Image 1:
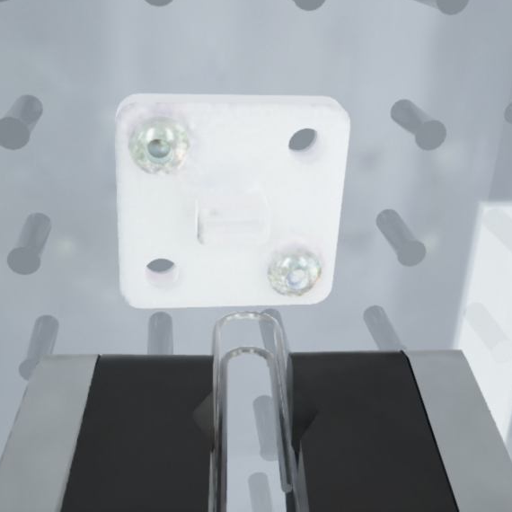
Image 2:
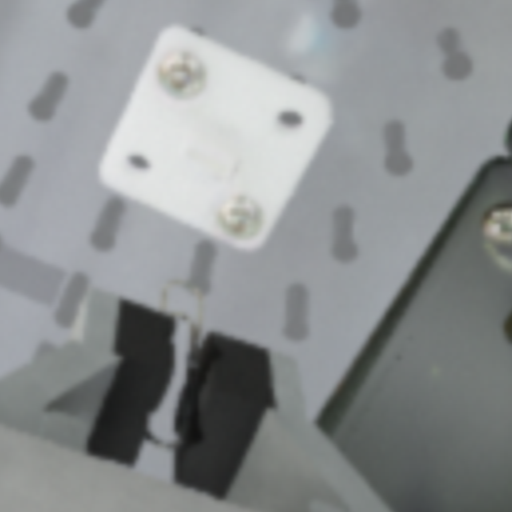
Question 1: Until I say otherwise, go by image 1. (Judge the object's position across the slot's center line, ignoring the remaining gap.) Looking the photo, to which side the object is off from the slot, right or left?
Left
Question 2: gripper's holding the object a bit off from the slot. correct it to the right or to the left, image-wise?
to the right
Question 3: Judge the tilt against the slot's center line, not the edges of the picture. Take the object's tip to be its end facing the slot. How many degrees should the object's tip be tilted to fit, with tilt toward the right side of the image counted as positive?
-4°
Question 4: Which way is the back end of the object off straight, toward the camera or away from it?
Toward the camera, by 7°.
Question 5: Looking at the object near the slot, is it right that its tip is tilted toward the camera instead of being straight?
No
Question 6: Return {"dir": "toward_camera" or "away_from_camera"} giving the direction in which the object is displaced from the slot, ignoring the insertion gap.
{"dir": "toward_camera"}
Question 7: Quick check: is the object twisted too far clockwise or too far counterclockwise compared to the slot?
counterclockwise
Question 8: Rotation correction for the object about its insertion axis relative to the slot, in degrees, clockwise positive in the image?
+2
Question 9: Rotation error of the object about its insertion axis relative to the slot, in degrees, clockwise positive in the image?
-2
